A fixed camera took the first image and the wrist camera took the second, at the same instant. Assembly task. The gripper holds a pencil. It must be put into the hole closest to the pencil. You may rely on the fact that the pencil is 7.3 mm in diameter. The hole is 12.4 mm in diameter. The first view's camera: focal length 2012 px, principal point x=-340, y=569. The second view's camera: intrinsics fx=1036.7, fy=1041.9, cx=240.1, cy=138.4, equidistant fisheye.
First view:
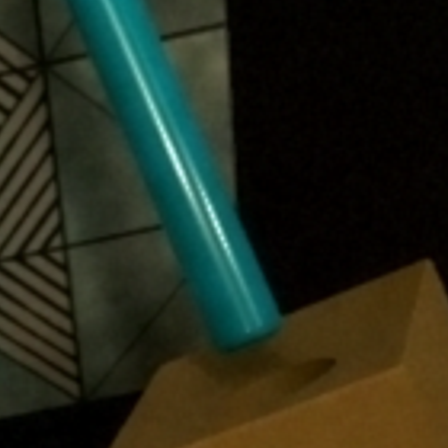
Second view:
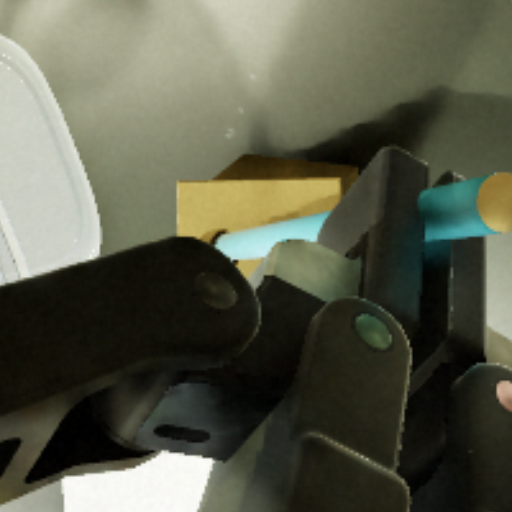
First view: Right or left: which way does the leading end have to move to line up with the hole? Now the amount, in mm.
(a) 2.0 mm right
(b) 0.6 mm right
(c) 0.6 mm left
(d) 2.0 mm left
b
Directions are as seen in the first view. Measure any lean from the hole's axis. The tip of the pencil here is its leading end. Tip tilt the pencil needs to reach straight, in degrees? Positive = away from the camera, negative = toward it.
+18°
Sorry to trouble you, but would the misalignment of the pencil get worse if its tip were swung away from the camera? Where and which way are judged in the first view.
No
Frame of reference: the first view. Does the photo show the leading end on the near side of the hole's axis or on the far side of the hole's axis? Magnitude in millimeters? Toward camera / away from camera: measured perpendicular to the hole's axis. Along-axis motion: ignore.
far side, 3.4 mm
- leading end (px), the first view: x=253, y=345
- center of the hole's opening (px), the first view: x=277, y=385
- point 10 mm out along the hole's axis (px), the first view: x=238, y=297
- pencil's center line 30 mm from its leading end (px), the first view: x=141, y=88
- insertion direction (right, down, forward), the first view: [0.45, 0.88, 0.17]
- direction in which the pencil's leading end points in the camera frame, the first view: [0.36, 0.93, -0.13]
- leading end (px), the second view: x=228, y=246
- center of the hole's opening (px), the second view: x=218, y=251
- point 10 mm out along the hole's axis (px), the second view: x=214, y=252
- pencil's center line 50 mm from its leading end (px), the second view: x=275, y=239
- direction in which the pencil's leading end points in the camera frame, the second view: [-0.22, 0.13, 0.97]
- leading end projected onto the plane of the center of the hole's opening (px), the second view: x=230, y=246
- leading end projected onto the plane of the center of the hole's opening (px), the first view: x=269, y=381
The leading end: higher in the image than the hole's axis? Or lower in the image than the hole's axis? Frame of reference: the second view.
higher
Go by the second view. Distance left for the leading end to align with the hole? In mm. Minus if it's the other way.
3.1
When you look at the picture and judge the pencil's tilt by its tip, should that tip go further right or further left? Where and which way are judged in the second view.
The tip should go further right.
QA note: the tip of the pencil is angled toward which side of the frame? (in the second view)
Left
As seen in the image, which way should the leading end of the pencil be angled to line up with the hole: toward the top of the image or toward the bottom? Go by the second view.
top
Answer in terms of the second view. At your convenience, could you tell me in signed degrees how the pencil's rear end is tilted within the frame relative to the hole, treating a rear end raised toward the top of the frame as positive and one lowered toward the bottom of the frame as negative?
+3°
